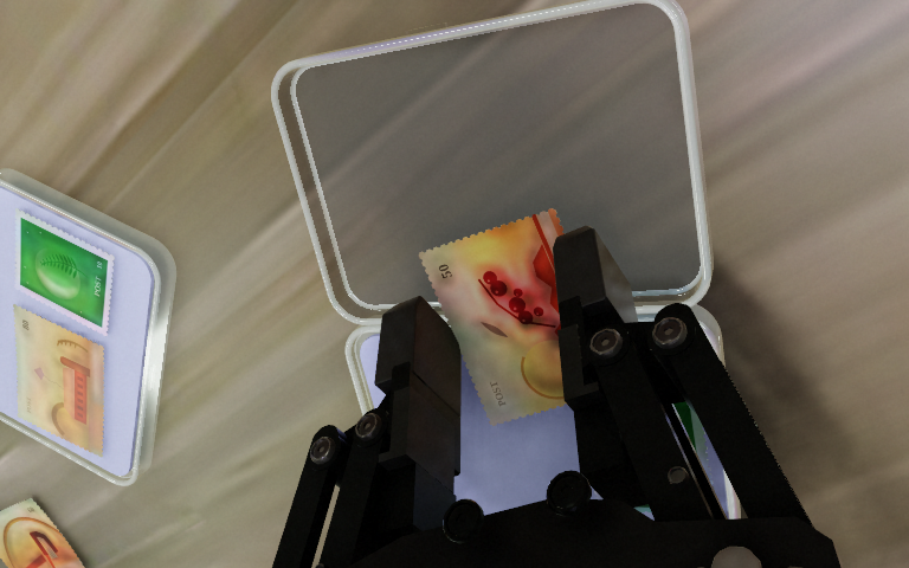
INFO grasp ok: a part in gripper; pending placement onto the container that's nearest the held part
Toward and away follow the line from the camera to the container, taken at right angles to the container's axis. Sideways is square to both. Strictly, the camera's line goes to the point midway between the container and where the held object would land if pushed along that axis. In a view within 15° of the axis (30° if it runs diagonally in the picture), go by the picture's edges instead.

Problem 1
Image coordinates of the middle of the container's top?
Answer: (507,319)
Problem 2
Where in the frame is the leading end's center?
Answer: (522,320)
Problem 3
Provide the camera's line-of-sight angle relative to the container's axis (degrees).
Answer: 31.9
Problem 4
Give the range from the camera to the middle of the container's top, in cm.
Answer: 16.6 cm
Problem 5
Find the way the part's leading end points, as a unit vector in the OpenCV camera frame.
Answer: [0.26, -0.36, 0.90]
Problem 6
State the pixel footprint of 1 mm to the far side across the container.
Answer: 4.1
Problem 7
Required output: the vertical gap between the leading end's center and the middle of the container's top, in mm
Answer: 2.4
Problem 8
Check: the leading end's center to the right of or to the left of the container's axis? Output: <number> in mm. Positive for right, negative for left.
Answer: 2.6
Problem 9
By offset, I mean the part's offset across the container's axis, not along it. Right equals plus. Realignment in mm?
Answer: -2.6 mm
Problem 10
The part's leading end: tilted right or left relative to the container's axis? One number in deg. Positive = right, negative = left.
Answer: -2.8
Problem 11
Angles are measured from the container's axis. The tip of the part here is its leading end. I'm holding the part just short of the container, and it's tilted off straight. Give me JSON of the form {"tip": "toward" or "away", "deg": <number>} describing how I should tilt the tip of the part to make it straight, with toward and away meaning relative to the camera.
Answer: {"tip": "toward", "deg": 5.6}
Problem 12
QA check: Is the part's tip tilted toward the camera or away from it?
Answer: The tip is tilted 5.6° away from the camera.
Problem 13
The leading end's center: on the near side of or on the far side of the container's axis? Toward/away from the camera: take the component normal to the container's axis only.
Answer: Near side
